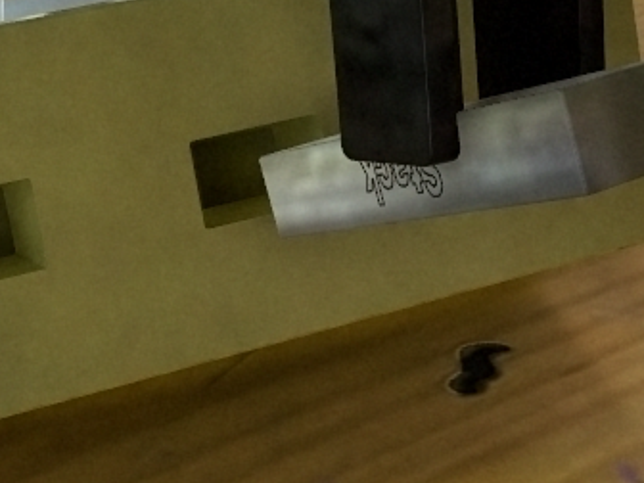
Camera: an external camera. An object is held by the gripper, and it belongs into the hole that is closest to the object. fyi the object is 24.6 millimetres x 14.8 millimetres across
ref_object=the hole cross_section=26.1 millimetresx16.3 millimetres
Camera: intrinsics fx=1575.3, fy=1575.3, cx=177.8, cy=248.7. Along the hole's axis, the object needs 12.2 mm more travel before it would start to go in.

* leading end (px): [323, 181]
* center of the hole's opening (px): [262, 170]
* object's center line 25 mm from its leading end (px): [410, 165]
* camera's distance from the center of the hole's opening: 28.9 cm
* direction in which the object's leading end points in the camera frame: [-0.49, 0.07, 0.87]
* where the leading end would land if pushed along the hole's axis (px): [295, 177]
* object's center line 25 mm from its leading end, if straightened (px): [389, 191]
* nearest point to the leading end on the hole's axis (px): [289, 174]
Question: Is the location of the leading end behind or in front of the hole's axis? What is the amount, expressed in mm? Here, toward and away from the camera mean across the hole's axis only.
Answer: 6.8 mm behind
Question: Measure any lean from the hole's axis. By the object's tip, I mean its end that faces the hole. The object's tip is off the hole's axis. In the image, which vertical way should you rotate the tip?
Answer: Up
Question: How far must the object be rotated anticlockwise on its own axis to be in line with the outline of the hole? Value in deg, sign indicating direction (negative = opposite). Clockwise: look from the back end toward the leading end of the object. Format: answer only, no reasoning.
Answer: -2
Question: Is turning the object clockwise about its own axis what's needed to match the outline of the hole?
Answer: yes
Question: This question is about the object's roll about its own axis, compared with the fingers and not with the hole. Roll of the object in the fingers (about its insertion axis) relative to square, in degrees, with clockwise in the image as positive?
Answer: -5°
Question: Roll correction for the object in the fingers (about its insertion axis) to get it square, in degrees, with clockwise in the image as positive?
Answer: 5°
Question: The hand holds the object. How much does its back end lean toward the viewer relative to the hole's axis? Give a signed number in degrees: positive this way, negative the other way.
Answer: -8
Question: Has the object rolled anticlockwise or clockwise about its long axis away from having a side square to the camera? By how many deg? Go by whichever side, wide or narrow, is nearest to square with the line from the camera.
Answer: 5 degrees anticlockwise
